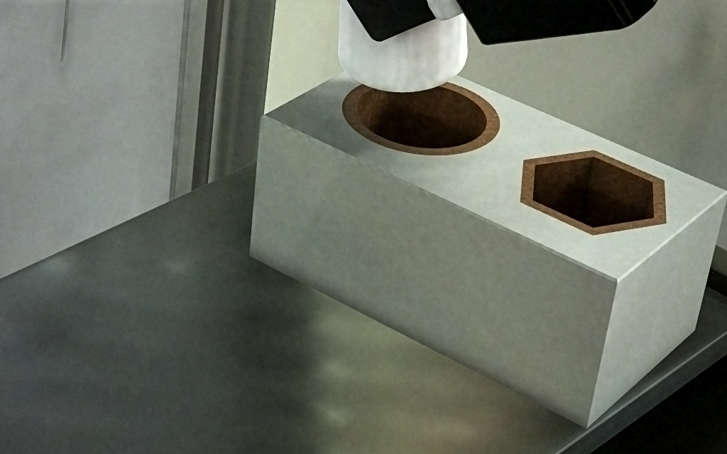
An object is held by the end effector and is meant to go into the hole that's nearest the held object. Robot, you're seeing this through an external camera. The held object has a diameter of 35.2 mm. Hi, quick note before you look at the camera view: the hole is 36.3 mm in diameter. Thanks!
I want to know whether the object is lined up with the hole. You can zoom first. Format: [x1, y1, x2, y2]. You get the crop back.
[190, 0, 540, 350]
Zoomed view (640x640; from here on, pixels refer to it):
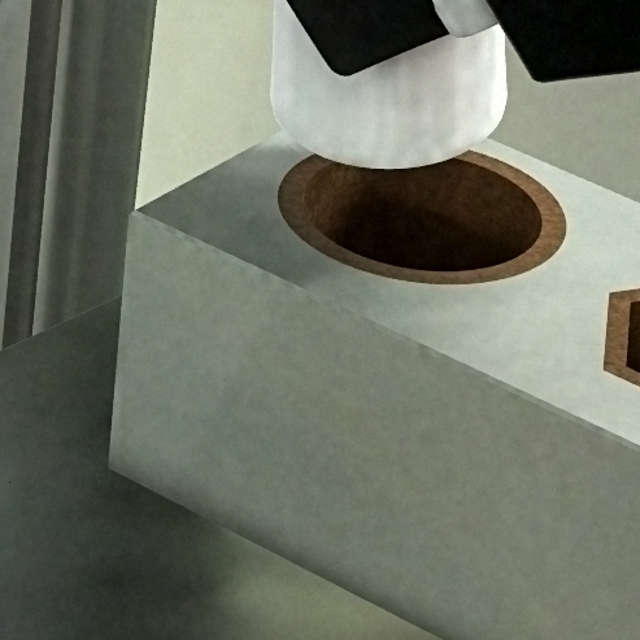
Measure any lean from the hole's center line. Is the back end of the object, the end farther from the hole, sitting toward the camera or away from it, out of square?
Toward the camera
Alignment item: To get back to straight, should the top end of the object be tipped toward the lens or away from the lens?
The top end should be tipped 6° away from the lens.
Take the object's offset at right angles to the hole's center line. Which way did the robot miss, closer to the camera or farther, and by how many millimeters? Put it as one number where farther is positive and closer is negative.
+4.3 mm
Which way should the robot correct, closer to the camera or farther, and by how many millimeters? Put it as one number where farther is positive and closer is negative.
-4.3 mm
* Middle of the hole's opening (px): (422,209)
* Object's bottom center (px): (388,109)
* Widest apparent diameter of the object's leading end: 232 px
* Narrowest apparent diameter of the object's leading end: 128 px
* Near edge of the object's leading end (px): (380,175)
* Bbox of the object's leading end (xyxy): [272, 47, 504, 175]
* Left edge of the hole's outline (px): (302,194)
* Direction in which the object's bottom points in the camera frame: [0.01, 0.78, 0.62]
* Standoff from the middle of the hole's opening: 13.8 mm
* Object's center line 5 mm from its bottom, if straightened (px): (392,79)
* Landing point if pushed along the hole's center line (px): (378,190)
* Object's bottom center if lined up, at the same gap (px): (433,128)
